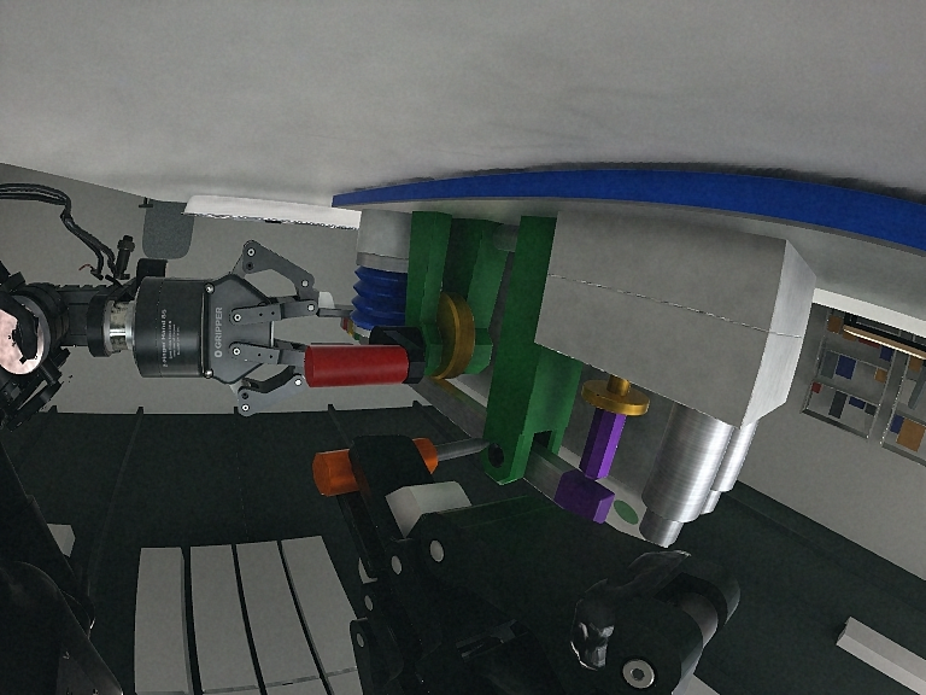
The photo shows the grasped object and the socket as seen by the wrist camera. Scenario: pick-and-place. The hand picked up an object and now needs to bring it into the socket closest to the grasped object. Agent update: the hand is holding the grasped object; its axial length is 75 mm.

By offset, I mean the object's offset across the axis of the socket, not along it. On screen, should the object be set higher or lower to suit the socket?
lower
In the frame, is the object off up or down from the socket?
up
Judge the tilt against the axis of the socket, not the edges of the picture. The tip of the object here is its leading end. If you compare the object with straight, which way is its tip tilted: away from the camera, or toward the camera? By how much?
Away from the camera, 9.3 degrees
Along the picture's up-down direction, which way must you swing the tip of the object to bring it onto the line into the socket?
Downward
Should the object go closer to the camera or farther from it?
Closer
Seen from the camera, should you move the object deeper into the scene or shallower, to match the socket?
Shallower
